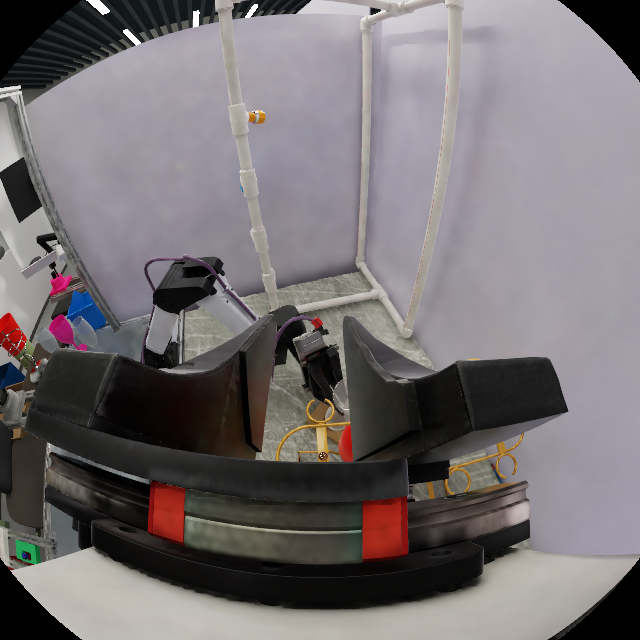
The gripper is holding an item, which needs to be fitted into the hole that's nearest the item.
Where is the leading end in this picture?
(335, 420)
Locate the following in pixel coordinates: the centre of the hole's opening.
(333, 420)
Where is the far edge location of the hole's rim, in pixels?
(335, 410)
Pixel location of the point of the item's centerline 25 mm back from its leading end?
(337, 418)
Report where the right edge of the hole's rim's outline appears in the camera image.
(345, 421)
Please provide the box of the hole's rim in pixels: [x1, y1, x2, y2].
[323, 411, 344, 431]
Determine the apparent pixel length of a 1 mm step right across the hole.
0.4
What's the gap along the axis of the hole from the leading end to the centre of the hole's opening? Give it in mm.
Can't tell exactly at this size: roughly 0 to 20 mm. A closer look would settle it.
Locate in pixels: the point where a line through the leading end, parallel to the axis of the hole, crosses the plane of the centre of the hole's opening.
(335, 422)
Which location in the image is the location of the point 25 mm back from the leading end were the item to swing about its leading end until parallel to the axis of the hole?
(336, 416)
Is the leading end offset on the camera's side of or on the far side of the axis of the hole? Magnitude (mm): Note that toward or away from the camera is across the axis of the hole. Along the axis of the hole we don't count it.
Unclear from this view: somewhere between 7.0 mm to the camera's side and 4.0 mm to the far side. I'd look again from closer, or from another side.
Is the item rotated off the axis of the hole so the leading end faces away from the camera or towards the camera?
Away
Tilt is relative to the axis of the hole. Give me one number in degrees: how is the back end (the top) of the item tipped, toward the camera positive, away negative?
+10°
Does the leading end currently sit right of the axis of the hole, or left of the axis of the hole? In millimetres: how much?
Hard to tell from this view: probably between 2.0 mm right and 12.0 mm right. A closer look or another angle would help.
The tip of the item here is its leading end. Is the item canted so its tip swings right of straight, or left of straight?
Left
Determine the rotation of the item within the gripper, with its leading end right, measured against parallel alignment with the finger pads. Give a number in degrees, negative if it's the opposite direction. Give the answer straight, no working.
0
